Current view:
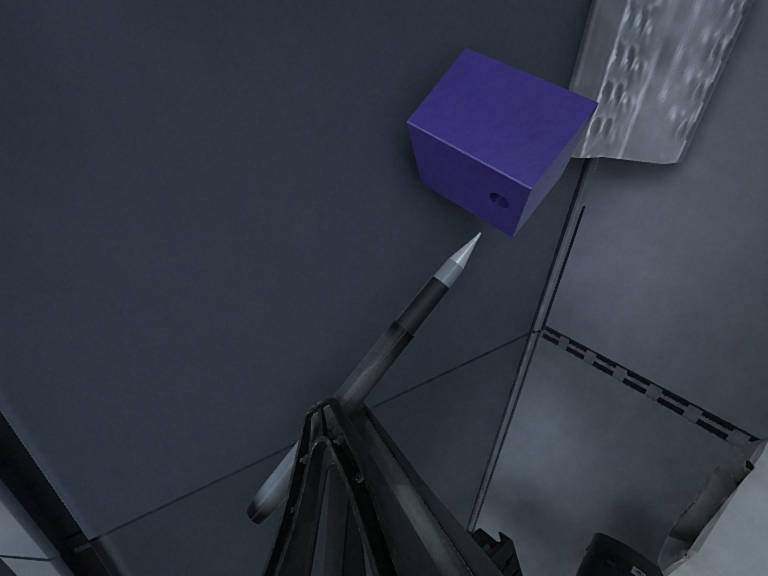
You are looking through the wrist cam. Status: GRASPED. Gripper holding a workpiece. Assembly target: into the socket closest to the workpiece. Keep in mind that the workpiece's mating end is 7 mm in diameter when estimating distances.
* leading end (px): [480, 232]
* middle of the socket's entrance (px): [499, 200]
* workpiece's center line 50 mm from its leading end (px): [397, 336]
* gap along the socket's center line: 0.0172 m
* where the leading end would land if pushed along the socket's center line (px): [508, 197]

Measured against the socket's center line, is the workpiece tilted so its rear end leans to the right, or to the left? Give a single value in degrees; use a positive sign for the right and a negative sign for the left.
0

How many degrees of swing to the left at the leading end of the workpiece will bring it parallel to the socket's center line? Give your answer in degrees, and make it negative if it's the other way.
0

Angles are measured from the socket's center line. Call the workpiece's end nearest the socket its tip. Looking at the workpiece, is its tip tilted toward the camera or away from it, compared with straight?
toward

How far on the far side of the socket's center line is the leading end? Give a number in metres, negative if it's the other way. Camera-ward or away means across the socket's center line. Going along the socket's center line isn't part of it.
-0.0064

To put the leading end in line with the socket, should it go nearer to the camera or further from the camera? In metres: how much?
further, 0.0064 m

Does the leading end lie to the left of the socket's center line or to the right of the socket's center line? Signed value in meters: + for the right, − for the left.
0.0020

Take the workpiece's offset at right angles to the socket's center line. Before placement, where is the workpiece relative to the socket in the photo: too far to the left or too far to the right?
It's too far to the right.
